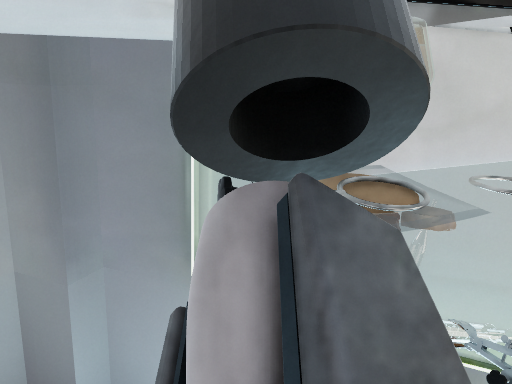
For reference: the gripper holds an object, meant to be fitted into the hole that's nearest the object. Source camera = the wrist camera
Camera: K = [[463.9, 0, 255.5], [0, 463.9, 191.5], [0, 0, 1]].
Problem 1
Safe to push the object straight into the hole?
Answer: Not yet. Swing the object's rear end 29° away from the viewer, pivoting on its leading end. Shift the object 7.7 mm to the right and 4.1 mm toward the viewer. Then push it straight in.
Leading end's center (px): [273, 240]
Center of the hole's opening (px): [298, 124]
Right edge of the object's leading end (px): [346, 234]
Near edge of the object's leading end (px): [266, 179]
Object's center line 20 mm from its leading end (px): [274, 316]
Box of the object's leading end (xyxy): [201, 179, 345, 291]
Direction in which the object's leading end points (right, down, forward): [0.02, -0.56, 0.83]
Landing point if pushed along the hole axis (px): [265, 138]
